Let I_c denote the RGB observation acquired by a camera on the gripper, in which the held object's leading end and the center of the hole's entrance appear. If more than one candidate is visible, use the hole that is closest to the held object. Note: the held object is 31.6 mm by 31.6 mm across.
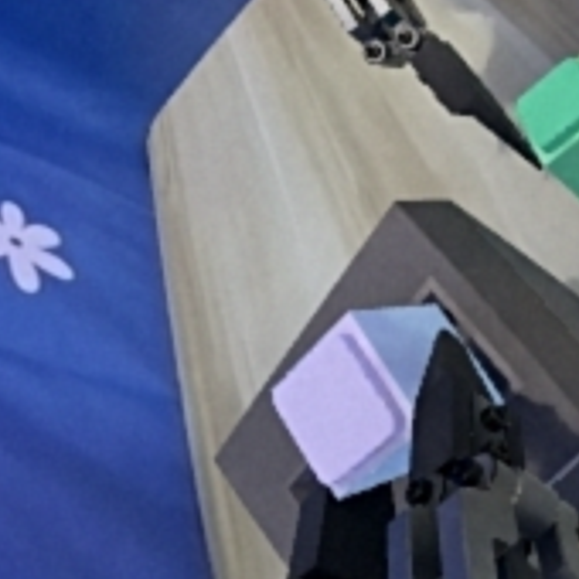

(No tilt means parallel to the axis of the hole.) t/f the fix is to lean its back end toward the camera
false
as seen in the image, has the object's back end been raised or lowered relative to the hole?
it's been raised.
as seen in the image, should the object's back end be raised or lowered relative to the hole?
it should be lowered.
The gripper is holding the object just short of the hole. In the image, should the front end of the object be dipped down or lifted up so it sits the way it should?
up
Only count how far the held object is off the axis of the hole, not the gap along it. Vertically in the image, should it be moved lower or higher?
Higher
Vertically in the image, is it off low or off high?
Low
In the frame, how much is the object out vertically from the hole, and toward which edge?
2.4 mm, toward the bottom edge
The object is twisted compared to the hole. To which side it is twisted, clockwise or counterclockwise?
Clockwise
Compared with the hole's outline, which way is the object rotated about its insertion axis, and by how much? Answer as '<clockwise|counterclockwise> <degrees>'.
clockwise 5.1
